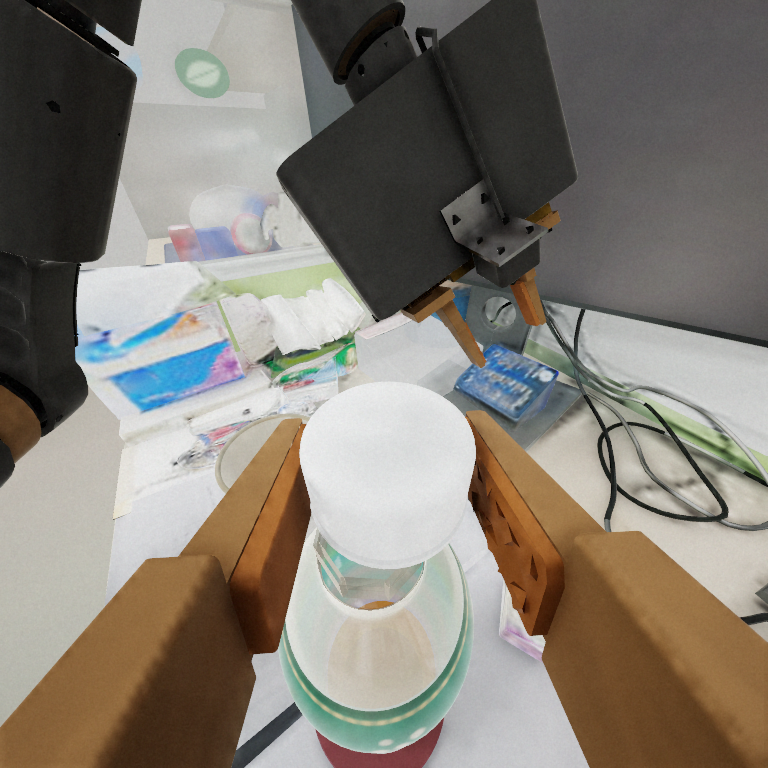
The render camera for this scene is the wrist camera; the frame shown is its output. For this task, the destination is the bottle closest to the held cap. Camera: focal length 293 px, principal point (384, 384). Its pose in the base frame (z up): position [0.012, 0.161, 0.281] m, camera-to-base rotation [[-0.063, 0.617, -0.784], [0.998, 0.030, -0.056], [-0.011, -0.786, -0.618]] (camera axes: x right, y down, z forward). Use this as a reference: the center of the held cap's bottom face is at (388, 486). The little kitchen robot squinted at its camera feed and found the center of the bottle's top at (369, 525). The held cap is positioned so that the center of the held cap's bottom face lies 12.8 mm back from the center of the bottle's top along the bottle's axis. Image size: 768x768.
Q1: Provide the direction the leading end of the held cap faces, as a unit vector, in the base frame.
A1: [0.00, 0.01, -1.00]
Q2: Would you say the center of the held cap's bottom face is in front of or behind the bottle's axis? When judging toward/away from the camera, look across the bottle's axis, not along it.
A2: behind
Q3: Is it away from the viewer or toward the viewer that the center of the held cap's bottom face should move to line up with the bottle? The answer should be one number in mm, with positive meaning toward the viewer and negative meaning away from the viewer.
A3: 1.4
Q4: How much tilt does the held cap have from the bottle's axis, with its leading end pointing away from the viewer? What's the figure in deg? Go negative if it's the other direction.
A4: 0
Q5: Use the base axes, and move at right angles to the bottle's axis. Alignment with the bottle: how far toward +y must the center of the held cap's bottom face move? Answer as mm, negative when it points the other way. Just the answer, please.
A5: -4.0
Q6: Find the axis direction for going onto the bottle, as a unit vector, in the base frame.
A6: [0.00, 0.00, -1.00]
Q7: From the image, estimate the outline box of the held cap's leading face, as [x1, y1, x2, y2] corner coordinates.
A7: [310, 429, 465, 570]
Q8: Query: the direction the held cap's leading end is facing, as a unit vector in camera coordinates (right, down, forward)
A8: [0.02, 0.79, 0.62]
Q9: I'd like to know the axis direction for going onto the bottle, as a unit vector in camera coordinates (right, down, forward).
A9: [0.01, 0.79, 0.62]
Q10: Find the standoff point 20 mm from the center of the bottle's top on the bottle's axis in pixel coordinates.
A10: (365, 471)
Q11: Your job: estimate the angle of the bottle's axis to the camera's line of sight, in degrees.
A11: 26
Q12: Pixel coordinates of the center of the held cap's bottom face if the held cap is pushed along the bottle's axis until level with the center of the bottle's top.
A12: (388, 518)
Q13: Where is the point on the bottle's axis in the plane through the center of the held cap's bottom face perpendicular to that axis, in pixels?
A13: (367, 493)
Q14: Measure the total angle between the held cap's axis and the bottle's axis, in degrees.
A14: 1
